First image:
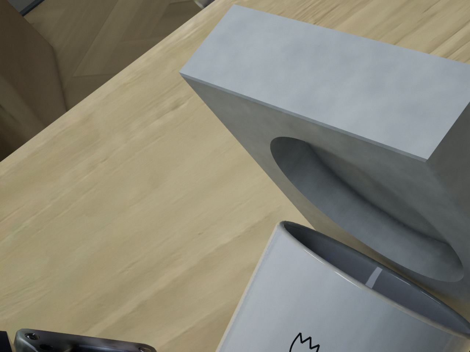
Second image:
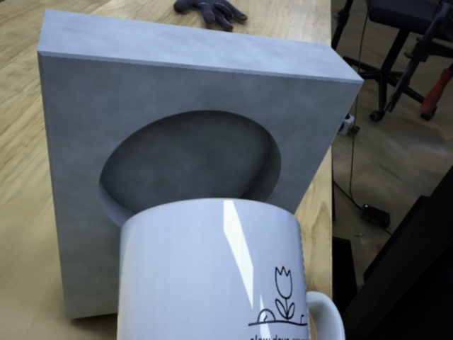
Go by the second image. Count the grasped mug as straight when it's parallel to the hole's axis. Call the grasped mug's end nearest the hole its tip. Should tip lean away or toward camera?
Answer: away

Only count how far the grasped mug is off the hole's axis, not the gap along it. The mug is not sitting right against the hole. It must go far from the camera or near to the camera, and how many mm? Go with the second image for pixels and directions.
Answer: Near to the camera, by 19.6 mm.

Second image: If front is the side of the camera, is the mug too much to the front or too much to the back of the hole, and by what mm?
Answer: Too much to the back, 19.6 mm.

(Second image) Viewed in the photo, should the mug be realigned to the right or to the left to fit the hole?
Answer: Left

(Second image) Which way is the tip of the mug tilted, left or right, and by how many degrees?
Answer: Right, 13.7 degrees

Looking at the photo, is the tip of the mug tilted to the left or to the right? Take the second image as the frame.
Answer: To the right.

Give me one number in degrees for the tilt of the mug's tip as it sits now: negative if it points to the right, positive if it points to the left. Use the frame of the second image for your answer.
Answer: -13.7°
